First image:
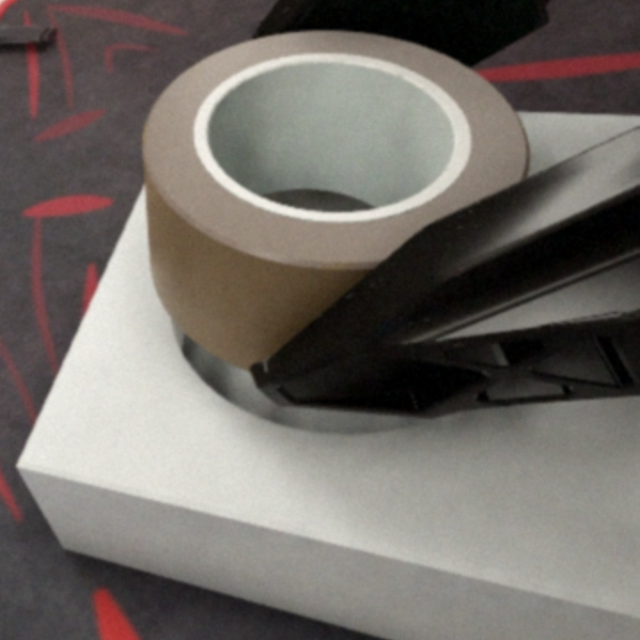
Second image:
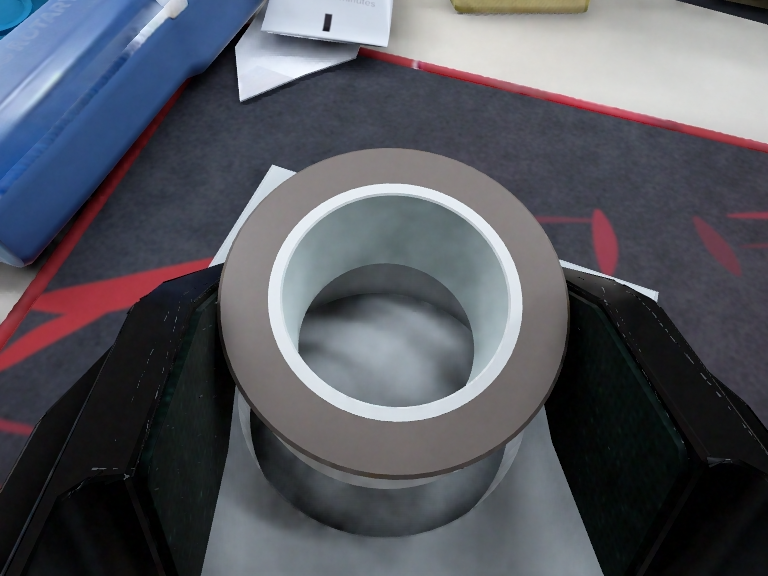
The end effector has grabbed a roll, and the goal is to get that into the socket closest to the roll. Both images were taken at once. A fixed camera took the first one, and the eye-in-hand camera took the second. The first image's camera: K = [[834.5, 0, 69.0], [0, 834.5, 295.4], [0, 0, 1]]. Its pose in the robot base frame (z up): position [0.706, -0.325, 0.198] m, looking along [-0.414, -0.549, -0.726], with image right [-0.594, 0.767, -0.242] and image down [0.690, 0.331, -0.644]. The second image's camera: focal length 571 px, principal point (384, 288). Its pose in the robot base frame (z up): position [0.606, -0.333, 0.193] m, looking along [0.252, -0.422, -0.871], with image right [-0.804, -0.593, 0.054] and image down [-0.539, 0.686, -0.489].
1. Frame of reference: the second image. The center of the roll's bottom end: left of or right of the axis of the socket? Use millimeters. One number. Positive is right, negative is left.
-0.6
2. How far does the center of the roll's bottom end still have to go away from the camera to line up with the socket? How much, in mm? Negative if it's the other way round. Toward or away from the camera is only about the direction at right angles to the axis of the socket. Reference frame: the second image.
-4.0
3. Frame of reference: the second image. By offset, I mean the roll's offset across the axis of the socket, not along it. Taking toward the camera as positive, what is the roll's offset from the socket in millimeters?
-4.0 mm
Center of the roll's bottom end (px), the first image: (309, 257)
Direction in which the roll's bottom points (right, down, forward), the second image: [-0.05, 0.37, 0.93]
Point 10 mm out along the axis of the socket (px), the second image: (387, 361)
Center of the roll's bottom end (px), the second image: (386, 343)
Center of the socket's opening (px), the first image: (336, 288)
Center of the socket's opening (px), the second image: (384, 381)
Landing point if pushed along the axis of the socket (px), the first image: (310, 292)
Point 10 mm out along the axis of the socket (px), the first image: (335, 246)
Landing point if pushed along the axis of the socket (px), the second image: (384, 361)
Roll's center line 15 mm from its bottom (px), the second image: (392, 315)
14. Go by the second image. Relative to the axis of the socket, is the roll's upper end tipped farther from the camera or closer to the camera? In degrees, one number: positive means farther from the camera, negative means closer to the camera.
-7
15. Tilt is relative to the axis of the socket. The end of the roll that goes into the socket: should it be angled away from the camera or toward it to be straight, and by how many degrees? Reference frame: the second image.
Toward the camera, 7°
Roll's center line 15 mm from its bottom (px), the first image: (319, 184)
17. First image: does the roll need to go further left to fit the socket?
no
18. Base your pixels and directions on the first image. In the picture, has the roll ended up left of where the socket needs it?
Yes
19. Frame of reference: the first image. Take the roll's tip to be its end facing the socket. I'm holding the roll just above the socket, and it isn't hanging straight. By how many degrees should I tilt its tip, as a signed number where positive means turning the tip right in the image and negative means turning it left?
7°
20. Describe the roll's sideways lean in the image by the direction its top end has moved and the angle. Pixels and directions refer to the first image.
Right, 7°
